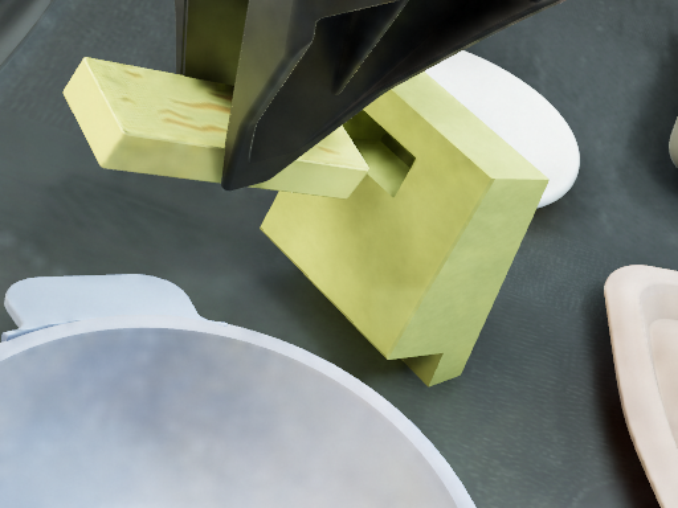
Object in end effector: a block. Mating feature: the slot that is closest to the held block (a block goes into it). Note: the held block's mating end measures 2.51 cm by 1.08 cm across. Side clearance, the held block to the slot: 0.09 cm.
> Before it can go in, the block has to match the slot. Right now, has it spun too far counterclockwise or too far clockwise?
clockwise
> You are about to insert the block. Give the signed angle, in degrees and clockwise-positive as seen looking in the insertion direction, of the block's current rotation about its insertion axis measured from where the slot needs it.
+10°
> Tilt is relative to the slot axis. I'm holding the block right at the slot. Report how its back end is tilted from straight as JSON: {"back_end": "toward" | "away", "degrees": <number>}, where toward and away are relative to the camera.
{"back_end": "away", "degrees": 5}
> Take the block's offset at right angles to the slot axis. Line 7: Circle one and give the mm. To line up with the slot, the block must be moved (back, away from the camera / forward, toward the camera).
Forward, toward the camera, 1.5 mm
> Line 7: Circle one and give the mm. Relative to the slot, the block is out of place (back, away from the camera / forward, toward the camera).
Back, away from the camera, 1.5 mm
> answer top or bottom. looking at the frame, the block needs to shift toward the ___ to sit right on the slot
top
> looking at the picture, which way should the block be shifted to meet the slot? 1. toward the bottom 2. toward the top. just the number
2
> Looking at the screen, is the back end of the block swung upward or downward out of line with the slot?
upward
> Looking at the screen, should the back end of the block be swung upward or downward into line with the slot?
downward
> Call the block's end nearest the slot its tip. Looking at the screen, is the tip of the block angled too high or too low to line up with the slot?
Too low
